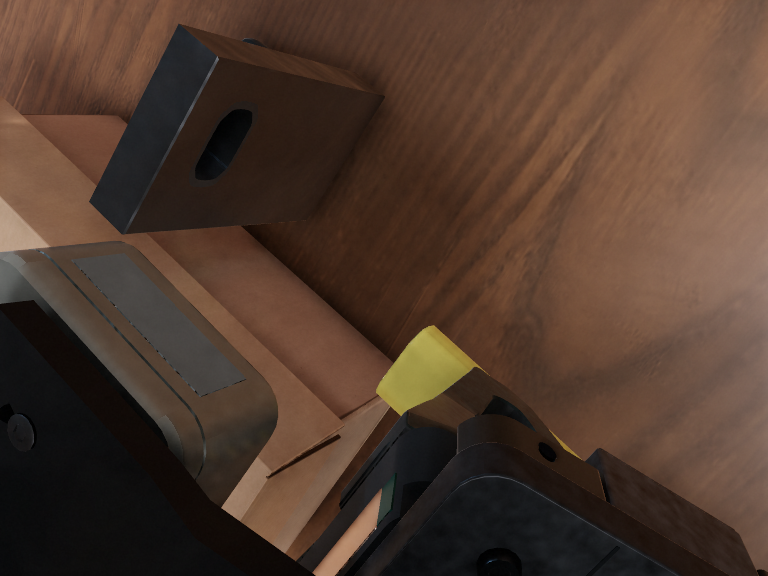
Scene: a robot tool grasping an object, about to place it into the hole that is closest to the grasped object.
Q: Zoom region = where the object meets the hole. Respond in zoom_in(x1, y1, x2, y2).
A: zoom_in(120, 20, 540, 440)
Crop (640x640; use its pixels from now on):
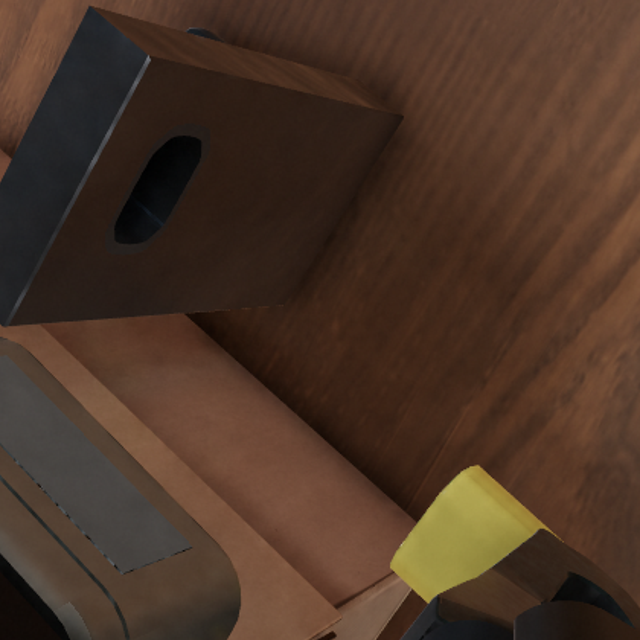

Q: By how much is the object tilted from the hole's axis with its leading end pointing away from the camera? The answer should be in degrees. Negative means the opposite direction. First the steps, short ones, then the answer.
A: Leading end at (433, 516)
10 mm back along its center line: (474, 553)
If it were straight, that would be at (474, 553)
The difference has a component of 0.1 px toward the camera
At about 0.84 px/mm, that's 0.1 / 0.84 = 0.1 mm
Its tail end leans asin(0.1 / 10) = 1° that way, so its leading end points away from the camera
Final answer: +1

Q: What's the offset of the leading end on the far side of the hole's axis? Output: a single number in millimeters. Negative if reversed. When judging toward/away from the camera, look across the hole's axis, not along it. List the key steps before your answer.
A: Leading end at (433, 516), hole at (158, 191)
Gap along the axis ≈ 87.6 mm
Pushed straight in, it lands at (110, 221)
Its miss has a component of 14.5 px toward the camera
Scale that way ≈ 2.69 px/mm
Offset = 14.5 / 2.69 = 5.4 mm
Final answer: -5.4
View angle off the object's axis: 78 deg
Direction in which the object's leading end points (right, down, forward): [-0.72, -0.64, 0.28]
